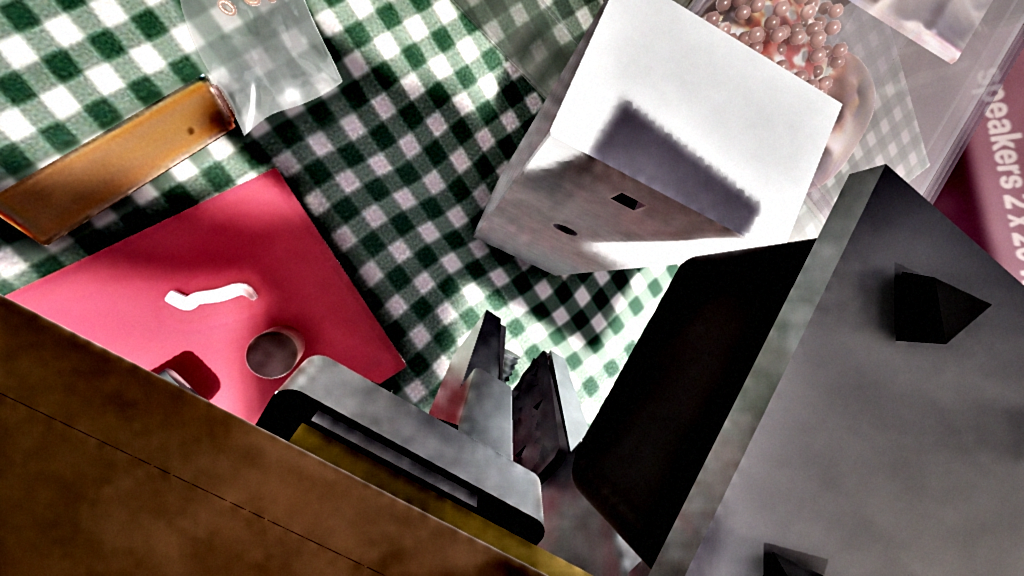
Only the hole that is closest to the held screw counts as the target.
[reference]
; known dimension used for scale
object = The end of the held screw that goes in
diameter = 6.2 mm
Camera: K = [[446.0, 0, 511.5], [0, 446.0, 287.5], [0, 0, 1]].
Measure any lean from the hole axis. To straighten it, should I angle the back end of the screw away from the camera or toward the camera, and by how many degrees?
Toward the camera, 7 degrees
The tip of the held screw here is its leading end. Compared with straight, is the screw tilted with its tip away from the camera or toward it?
It's tilted with its tip toward the camera.
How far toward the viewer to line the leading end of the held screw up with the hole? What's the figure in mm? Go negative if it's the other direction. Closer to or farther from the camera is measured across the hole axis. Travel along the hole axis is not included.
+2
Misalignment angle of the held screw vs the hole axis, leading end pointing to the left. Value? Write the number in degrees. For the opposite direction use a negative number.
-3
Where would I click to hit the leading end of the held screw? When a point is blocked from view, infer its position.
(509, 352)
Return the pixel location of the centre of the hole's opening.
(565, 229)
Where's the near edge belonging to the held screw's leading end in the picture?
(508, 354)
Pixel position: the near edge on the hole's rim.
(566, 226)
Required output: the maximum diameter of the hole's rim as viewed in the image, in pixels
27 px
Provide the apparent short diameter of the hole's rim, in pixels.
6 px
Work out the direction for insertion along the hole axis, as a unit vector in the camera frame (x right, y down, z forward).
[0.41, -0.91, 0.07]
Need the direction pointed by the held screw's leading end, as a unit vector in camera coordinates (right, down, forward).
[0.45, -0.89, -0.06]
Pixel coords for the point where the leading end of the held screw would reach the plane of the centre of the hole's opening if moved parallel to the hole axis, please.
(563, 231)
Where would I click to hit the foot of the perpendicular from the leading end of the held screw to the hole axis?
(510, 353)
